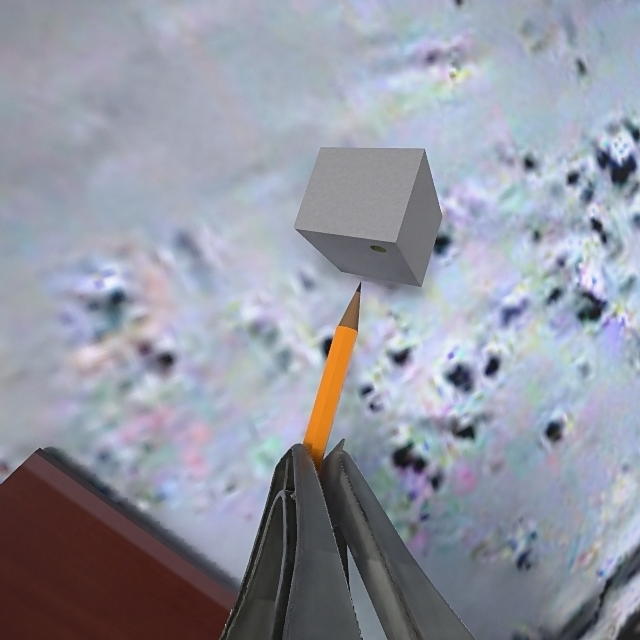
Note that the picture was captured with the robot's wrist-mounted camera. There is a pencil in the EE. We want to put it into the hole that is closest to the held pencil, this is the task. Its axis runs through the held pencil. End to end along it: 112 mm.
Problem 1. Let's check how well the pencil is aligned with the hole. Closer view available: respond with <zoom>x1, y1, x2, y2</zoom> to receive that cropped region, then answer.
<zoom>260, 200, 450, 390</zoom>
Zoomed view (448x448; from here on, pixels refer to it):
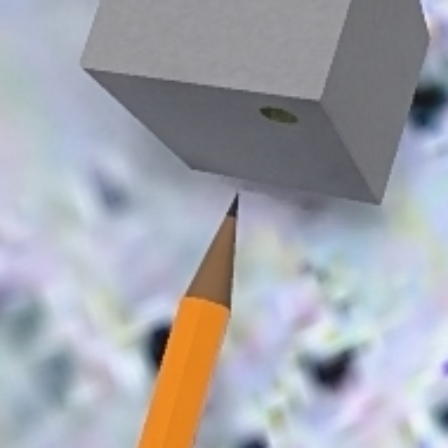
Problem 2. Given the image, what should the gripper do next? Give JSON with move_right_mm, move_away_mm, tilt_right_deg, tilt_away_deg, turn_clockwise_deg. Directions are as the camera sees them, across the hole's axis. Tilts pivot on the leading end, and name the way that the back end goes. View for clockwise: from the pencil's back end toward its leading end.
{"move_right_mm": 2.3, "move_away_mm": 4.8, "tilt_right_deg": -2, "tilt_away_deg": 5, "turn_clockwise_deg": 0}
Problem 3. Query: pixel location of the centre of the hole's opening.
(278, 115)
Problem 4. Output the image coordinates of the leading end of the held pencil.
(238, 192)
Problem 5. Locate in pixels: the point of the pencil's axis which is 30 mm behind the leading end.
(180, 396)
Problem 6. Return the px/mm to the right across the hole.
6.8
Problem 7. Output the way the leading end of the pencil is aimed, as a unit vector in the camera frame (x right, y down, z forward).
[0.28, -0.94, 0.19]
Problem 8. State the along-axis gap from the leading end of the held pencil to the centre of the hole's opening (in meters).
0.0140 m
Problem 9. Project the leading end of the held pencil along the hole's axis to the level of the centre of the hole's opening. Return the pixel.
(267, 100)
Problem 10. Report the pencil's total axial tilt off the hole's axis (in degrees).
5.5°
